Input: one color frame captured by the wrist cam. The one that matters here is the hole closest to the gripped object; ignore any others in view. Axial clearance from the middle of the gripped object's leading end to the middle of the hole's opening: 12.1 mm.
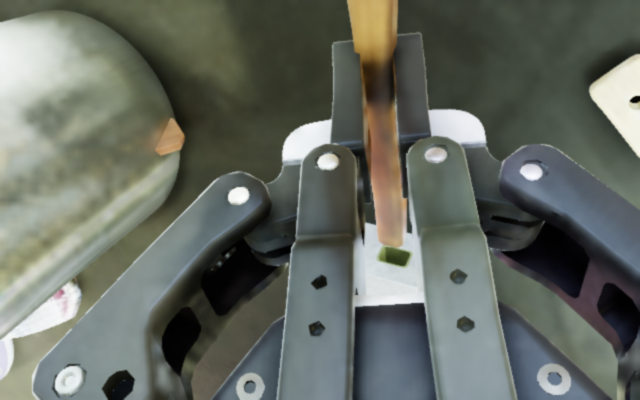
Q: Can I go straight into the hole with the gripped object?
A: No. Tilt the gripped object's back end 12° away from the viewer, pivoting on its leading end. Roll it 5° clockwise, as seen from its back end. Then push it straight in.
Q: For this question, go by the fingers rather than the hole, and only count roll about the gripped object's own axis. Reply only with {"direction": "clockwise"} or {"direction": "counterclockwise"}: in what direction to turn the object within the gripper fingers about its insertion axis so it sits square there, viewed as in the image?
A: {"direction": "counterclockwise"}
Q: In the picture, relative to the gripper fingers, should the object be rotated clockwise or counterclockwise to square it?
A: It should be rotated counterclockwise.
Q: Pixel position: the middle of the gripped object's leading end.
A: (392, 240)
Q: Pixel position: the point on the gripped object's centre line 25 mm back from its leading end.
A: (390, 218)
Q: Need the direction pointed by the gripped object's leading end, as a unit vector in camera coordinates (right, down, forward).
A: [0.13, 0.43, 0.90]
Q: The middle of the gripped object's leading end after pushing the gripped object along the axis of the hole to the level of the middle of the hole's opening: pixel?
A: (393, 255)
